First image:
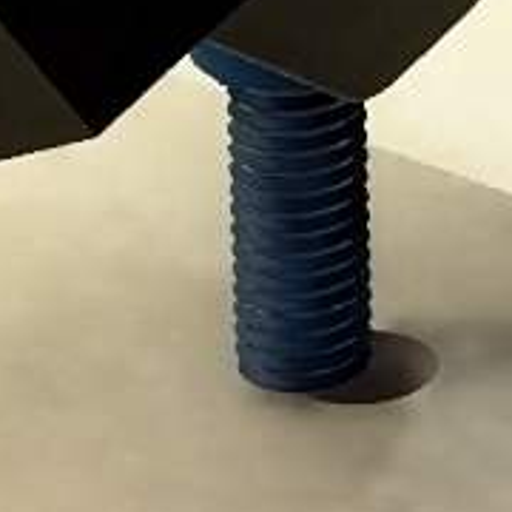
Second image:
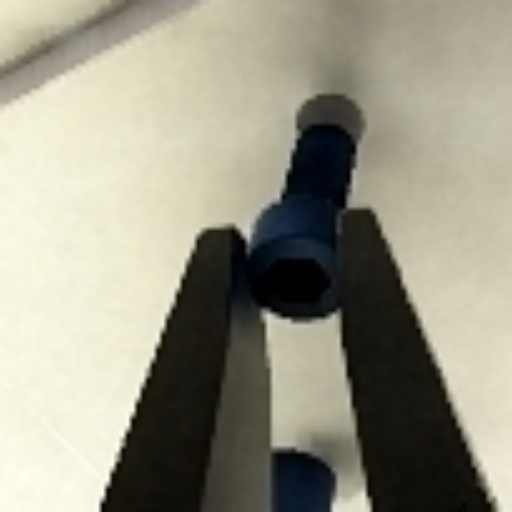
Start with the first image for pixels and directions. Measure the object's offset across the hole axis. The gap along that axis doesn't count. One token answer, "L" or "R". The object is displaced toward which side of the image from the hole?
L
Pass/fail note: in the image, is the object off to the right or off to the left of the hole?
Off to the left
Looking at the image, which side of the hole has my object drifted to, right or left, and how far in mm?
Left, 3.4 mm
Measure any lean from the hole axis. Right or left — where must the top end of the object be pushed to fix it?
It must be pushed to the left.
